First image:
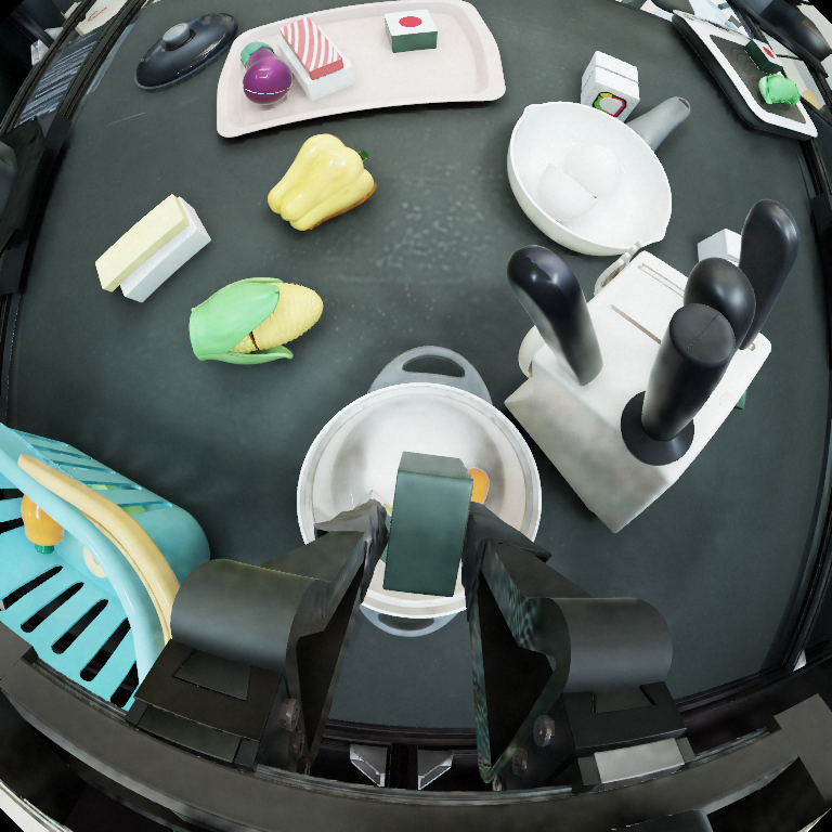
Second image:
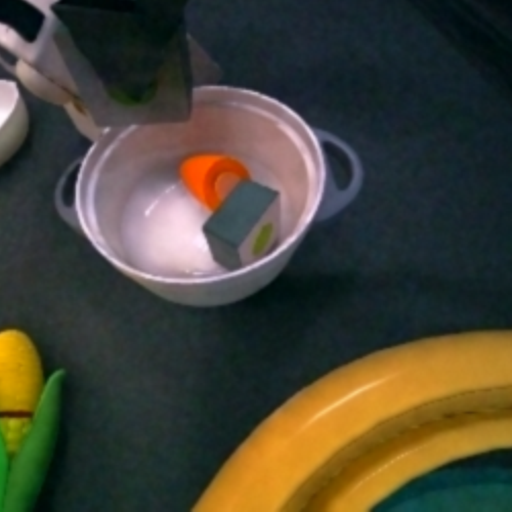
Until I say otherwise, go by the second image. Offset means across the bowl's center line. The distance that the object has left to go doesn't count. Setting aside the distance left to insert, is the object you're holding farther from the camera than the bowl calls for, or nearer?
Farther
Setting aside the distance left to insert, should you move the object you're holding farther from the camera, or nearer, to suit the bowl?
Nearer
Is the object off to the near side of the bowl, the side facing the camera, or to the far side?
far
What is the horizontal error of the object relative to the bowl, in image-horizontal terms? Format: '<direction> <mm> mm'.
left 12.3 mm
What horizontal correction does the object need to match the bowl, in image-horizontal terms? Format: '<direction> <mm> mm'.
right 12.3 mm
